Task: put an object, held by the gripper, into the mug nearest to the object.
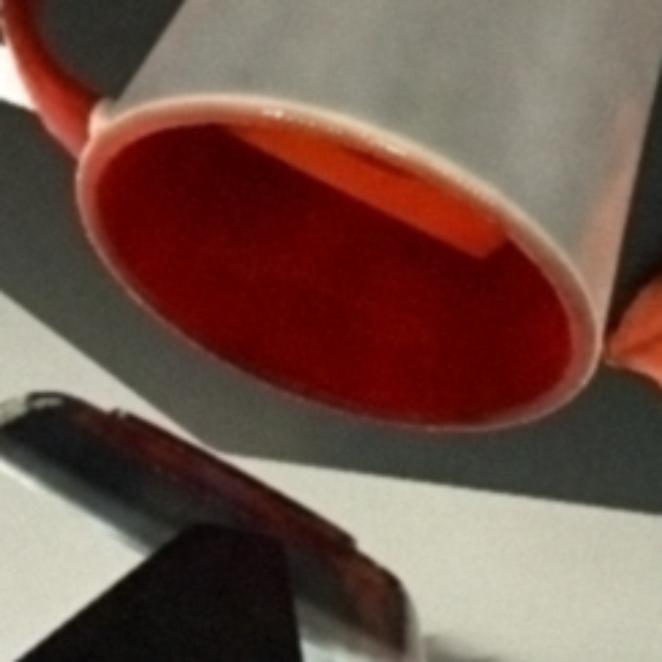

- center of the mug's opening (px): [317, 308]
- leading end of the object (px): [236, 474]
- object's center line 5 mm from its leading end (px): [222, 500]
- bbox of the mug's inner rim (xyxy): [94, 128, 571, 425]
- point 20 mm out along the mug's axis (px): [273, 410]
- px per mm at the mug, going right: 5.8
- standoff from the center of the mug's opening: 31.6 mm
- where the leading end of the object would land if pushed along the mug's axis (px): [304, 314]

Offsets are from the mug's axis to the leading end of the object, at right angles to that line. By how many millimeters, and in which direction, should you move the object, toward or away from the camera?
4.1 mm toward the camera

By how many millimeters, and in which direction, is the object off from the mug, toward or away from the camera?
4.1 mm away from the camera

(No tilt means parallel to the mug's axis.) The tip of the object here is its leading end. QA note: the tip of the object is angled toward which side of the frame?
Right

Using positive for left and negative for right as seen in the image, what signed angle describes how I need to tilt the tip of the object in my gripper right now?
6°

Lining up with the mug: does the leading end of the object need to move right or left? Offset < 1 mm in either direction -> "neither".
right

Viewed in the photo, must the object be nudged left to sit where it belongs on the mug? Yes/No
No

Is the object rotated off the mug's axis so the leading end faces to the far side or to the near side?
near side

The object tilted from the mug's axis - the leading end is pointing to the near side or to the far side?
near side
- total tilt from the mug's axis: 13°
